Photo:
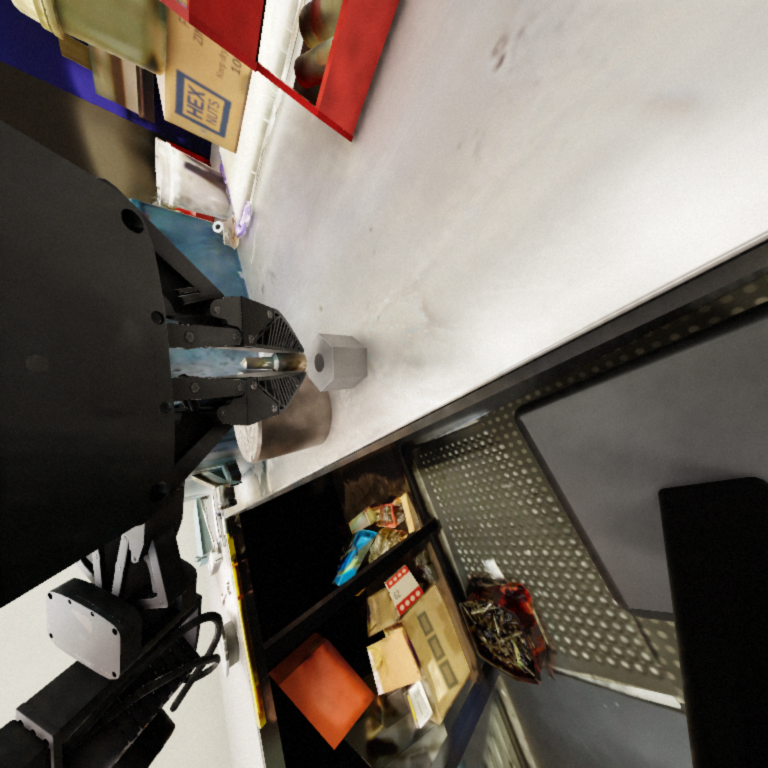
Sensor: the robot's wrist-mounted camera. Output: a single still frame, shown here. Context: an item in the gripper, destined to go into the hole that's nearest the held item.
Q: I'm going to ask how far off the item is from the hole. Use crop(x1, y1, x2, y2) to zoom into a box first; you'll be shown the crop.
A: crop(220, 300, 360, 440)
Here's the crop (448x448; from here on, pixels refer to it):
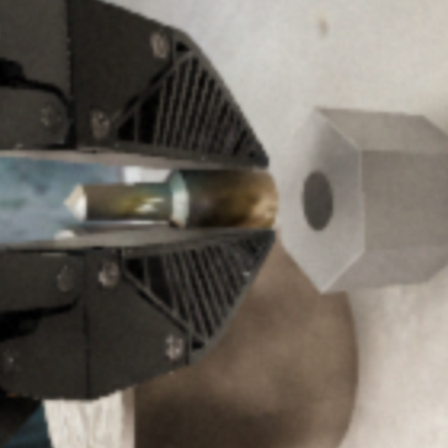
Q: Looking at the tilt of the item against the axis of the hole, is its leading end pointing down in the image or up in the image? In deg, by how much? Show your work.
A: Leading end at x=264, y=199
30 mm back along its center line: x=137, y=201
If it were straight, that would be at x=138, y=200
The difference has a component of 1.4 px down in the image
At about 4.46 px/mm, that's 1.4 / 4.46 = 0.3 mm
Its back end leans asin(0.3 / 30) = 1° that way, so its leading end points up in the image
Answer: up, 1 degree
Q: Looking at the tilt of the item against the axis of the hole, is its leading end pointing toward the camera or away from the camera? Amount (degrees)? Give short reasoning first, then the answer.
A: If it were straight, the item would be seen about 64° from end-on
It's seen about 65° from end-on
Its back end leans 65 - 64 = 1° away from the camera, so its leading end points toward the camera
Answer: toward, 1 degree
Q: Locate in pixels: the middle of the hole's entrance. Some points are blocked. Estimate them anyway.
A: x=317, y=201
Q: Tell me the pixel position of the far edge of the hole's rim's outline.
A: x=302, y=201
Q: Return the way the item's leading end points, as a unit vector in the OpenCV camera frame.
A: [0.73, -0.08, 0.68]
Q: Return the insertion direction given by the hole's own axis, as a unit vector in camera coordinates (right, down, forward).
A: [0.72, -0.07, 0.69]
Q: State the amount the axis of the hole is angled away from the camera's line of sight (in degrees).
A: 61 degrees
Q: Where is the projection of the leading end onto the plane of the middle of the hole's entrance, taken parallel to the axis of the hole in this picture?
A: x=310, y=198
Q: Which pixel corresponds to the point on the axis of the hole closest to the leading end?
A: x=271, y=201
